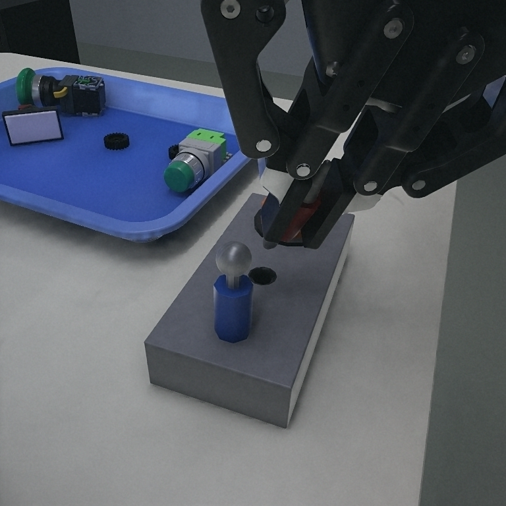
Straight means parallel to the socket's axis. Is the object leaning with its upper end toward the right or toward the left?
Its upper end is leaning toward the right.
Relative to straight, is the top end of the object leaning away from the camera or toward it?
It leans 21 degrees toward the camera.
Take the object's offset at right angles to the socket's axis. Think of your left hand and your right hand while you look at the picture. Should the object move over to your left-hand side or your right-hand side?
It should move over to the left-hand side.
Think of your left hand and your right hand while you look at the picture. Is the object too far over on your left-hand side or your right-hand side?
It's too far over on the right-hand side.
